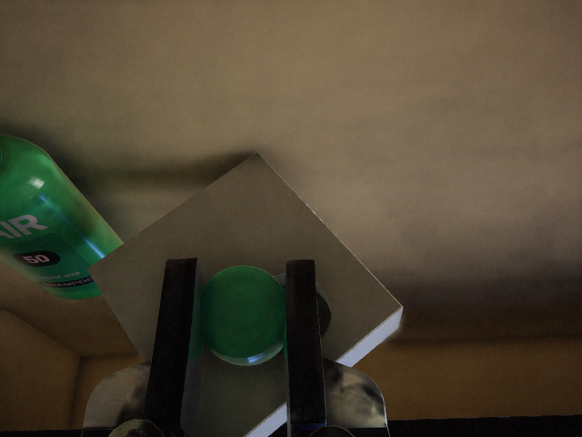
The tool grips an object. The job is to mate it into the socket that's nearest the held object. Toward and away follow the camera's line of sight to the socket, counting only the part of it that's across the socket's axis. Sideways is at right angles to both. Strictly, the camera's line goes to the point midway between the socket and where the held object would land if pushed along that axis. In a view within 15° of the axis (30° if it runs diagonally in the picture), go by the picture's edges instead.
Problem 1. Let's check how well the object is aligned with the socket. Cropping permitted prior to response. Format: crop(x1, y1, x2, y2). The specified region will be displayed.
crop(160, 190, 390, 420)
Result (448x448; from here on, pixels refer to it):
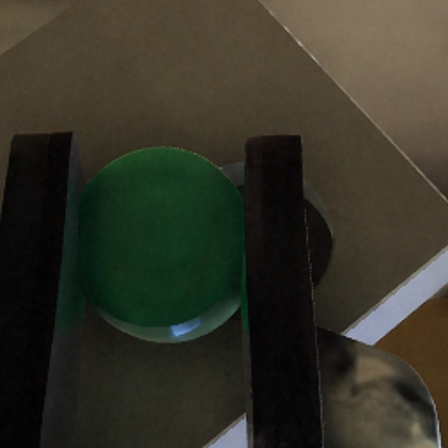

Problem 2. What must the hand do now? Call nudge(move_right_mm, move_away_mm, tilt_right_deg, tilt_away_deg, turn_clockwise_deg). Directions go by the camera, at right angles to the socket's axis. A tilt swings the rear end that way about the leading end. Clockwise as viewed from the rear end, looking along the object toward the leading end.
nudge(11.0, 1.2, -1, 9, 0)

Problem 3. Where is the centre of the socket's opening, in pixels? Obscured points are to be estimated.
x=249, y=237

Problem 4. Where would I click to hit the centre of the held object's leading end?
x=169, y=253

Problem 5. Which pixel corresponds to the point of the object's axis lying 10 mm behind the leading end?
x=161, y=239

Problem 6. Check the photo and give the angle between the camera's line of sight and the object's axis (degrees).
11

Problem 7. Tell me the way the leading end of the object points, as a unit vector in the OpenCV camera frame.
[0.02, 0.35, 0.94]

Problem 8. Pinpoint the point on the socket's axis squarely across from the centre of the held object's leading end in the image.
x=240, y=210

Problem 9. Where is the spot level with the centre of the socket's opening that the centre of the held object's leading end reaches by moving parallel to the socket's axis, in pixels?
x=183, y=278
